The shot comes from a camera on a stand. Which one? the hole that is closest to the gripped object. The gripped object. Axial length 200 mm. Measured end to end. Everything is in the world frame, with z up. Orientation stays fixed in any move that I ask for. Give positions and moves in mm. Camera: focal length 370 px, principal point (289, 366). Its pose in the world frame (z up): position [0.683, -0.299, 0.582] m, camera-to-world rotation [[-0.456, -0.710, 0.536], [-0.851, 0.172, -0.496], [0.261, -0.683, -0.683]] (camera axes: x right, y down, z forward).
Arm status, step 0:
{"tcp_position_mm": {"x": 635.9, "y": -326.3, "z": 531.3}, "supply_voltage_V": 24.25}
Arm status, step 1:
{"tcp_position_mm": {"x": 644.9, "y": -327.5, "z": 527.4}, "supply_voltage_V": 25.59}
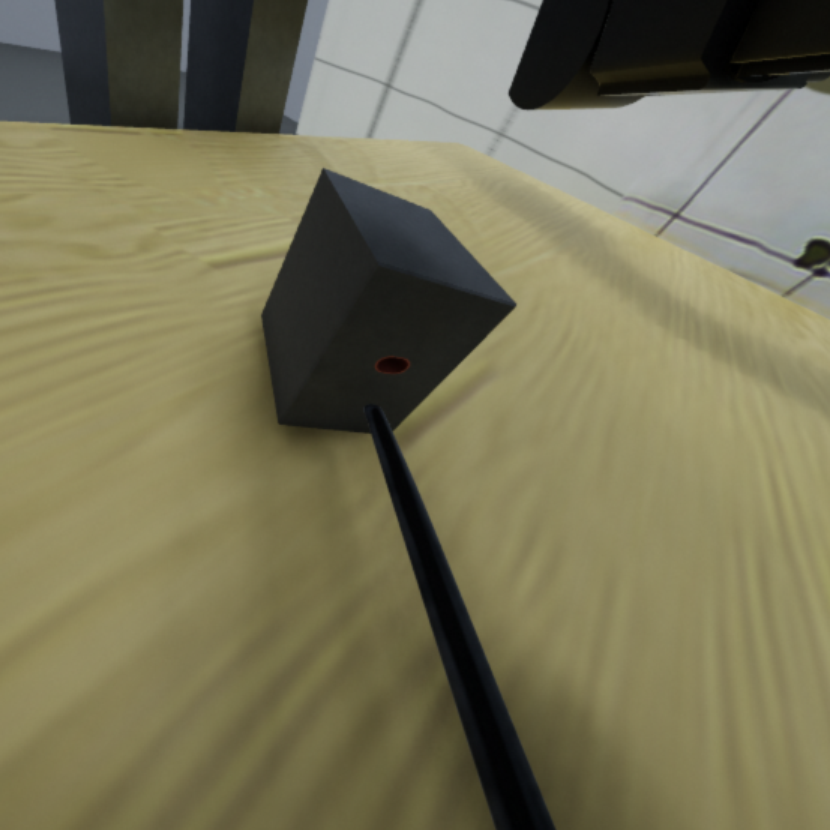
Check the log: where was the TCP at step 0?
{"x": 635.9, "y": -326.3, "z": 531.3}
